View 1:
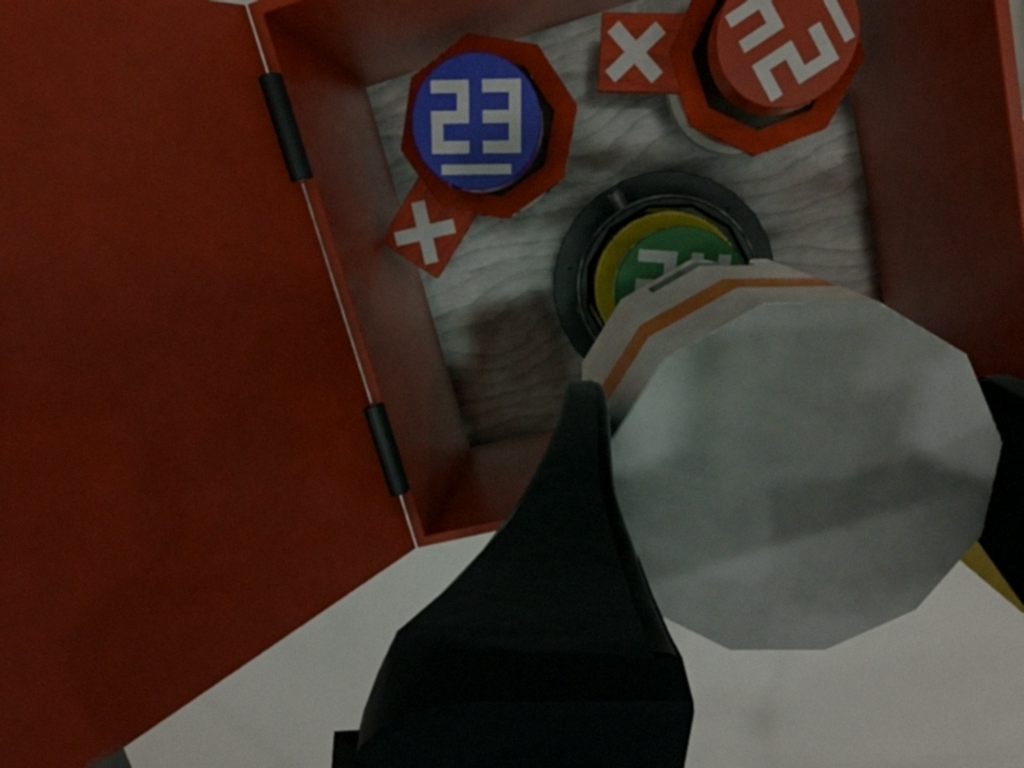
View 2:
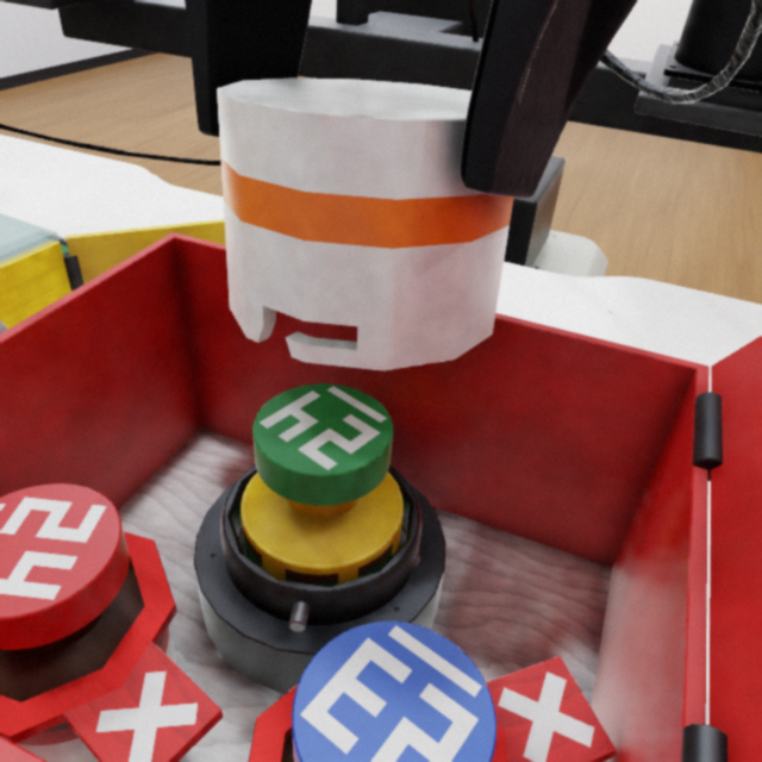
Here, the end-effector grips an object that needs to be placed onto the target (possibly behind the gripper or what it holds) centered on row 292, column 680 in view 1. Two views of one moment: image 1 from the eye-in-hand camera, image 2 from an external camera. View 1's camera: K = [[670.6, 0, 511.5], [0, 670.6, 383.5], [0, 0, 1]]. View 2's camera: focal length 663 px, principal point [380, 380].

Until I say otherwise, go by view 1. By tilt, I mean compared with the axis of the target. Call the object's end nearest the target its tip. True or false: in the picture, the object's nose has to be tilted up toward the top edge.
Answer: False
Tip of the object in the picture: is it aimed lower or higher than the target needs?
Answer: higher
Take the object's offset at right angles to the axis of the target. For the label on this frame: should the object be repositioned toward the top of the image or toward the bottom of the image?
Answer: Top
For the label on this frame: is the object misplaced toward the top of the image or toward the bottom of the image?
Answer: Bottom
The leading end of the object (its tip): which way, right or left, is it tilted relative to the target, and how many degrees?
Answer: Left, 4.3°
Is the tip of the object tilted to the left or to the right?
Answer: The tip is tilted to the left.
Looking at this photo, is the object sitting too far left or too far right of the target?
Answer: It's sitting too far right.
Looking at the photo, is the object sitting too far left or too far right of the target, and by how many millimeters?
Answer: Too far right, 6.4 mm
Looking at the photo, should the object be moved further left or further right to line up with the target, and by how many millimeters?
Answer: Further left, 6.4 mm
